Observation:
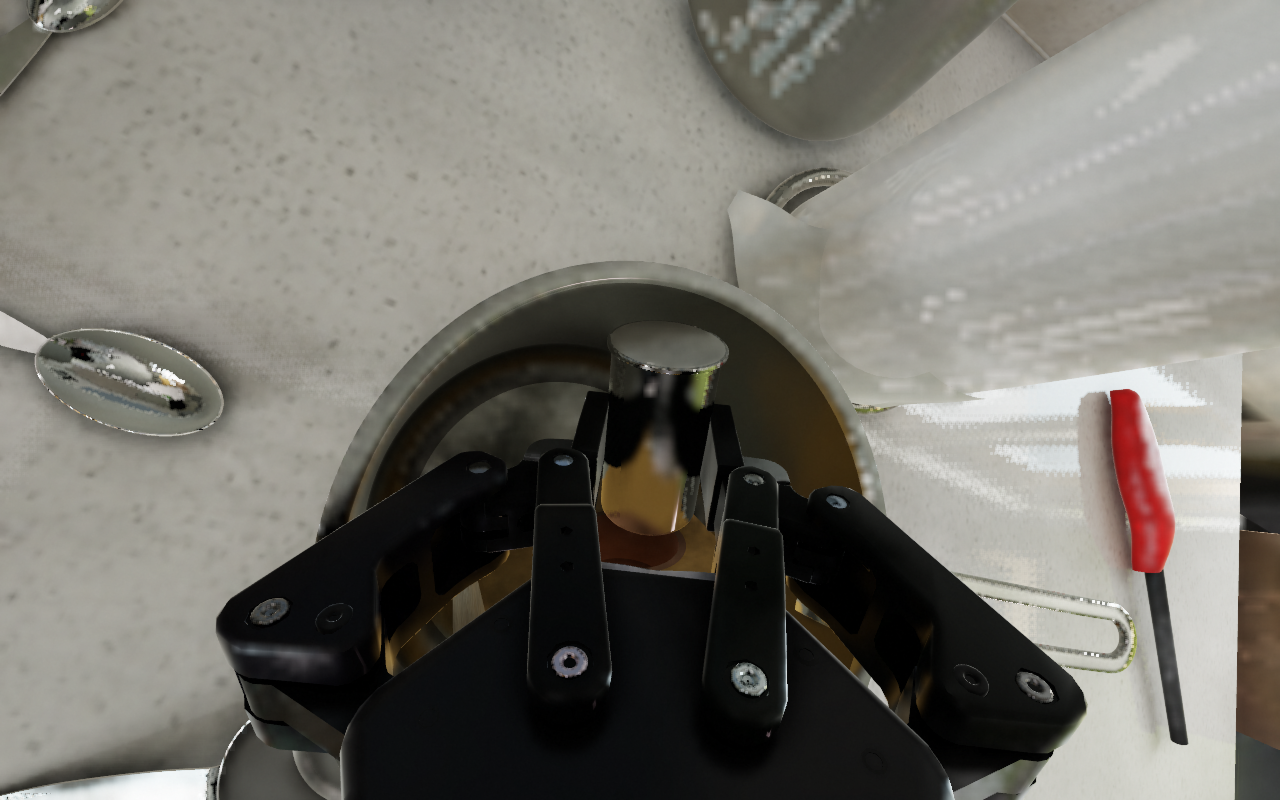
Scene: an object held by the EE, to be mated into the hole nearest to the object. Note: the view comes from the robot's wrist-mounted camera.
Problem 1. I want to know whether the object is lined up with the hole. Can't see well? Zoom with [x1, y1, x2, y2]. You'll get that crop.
[480, 290, 910, 720]
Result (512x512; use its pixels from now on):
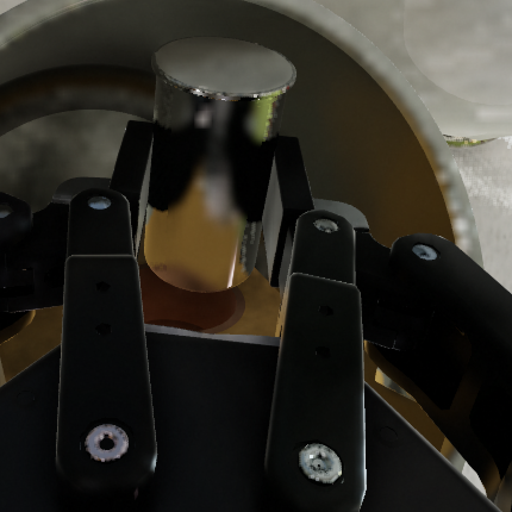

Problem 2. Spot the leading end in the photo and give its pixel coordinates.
(199, 255)

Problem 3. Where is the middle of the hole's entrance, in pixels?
(177, 295)

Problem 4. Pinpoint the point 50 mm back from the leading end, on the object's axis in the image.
(219, 99)

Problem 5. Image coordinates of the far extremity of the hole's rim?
(181, 266)

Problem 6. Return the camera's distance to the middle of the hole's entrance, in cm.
18.5 cm

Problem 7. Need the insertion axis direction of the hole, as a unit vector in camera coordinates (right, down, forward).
[-0.11, 0.95, 0.30]

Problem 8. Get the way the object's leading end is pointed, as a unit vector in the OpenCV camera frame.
[-0.09, 0.87, 0.49]

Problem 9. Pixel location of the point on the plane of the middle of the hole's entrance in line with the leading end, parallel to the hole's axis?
(196, 282)

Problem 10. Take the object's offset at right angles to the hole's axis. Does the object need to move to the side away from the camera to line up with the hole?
No

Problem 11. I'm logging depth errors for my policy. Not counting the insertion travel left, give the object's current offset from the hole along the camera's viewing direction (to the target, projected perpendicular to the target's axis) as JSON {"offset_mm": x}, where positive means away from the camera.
{"offset_mm": 8.3}

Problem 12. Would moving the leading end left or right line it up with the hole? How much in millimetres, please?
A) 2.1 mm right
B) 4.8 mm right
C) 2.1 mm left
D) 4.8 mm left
D

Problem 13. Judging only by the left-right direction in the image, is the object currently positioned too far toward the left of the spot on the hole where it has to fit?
No

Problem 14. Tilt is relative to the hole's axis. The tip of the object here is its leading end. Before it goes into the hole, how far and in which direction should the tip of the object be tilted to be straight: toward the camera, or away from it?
12° toward the camera

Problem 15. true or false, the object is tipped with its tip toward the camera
false

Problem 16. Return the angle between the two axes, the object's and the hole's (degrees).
12°
